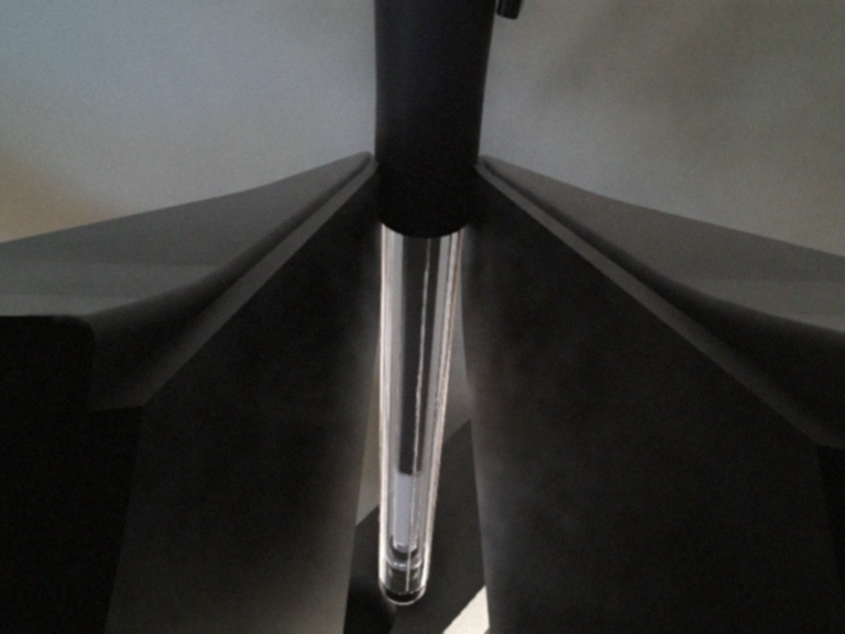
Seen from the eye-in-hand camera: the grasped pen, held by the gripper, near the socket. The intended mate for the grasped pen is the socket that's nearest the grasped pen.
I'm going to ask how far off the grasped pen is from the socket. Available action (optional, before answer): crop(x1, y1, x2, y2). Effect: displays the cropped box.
crop(260, 384, 510, 634)
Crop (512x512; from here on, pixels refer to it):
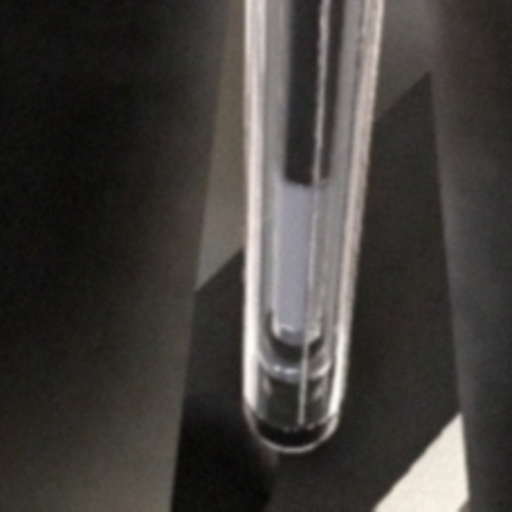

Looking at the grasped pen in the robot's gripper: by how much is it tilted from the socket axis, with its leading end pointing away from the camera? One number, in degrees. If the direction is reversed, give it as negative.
-5

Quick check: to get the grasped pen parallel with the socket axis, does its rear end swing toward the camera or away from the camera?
toward

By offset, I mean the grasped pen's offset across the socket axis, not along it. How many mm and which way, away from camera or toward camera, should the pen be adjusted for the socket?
4 mm toward the camera.
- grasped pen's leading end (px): (292, 412)
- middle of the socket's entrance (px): (205, 464)
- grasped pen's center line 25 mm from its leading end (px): (301, 250)
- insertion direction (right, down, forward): [-0.06, 0.65, 0.75]
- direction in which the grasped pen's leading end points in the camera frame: [-0.04, 0.72, 0.69]
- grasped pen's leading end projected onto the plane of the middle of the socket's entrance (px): (291, 420)
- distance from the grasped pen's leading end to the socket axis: 8 mm
